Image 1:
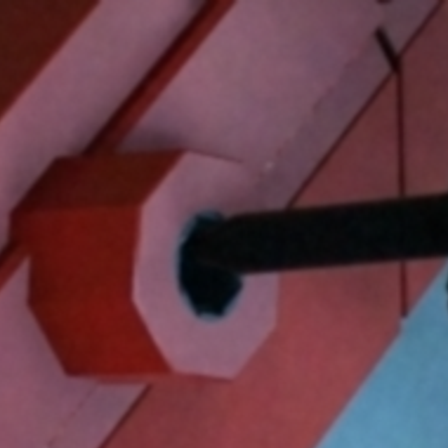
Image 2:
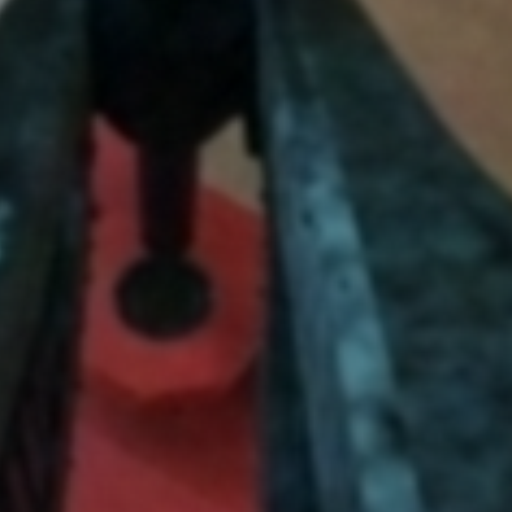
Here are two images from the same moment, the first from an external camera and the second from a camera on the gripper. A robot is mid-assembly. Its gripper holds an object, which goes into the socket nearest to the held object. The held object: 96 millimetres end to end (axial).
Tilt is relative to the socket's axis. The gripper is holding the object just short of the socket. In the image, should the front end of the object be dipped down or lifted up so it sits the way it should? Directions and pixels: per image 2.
up
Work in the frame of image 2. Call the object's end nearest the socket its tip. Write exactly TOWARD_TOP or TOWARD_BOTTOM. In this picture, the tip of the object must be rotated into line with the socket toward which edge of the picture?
TOWARD_TOP
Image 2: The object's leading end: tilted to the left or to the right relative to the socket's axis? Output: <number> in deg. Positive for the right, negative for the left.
+1
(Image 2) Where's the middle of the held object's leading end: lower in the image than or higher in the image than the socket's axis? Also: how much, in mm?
4 mm higher
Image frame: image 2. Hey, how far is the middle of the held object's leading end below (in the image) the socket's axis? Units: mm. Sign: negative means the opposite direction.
-4
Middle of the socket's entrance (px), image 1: x=209, y=266
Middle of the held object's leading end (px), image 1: x=200, y=248
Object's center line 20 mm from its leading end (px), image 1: x=344, y=234
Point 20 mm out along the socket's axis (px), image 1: x=372, y=259
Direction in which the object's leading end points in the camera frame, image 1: [-0.64, -0.01, 0.77]
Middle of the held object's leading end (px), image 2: x=166, y=254
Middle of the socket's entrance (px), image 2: x=163, y=296
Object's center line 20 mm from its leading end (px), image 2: x=167, y=177
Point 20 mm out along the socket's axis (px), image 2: x=166, y=253
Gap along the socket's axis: 2 mm
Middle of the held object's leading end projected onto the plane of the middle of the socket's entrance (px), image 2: x=166, y=259
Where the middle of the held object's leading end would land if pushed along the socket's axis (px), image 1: x=182, y=249
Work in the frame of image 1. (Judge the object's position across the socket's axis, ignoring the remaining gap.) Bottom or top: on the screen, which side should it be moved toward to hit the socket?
bottom
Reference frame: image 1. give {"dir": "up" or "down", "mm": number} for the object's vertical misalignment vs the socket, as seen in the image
{"dir": "up", "mm": 2}
